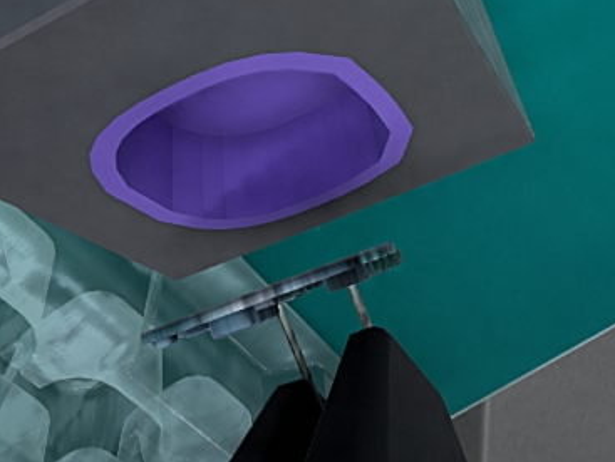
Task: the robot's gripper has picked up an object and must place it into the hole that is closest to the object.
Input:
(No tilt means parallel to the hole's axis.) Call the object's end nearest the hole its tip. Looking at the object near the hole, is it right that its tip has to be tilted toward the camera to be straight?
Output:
No
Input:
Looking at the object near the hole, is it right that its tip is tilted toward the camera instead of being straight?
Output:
Yes
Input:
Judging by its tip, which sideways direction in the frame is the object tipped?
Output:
Left
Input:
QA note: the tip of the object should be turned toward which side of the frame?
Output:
Right
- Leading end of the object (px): [271, 285]
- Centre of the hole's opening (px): [255, 153]
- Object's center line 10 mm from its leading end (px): [305, 394]
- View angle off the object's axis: 90 deg
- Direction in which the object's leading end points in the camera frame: [-0.34, -0.91, 0.25]
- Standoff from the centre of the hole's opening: 15.3 mm
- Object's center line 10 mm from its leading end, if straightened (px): [280, 397]
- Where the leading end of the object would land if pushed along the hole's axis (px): [259, 151]
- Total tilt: 26 deg
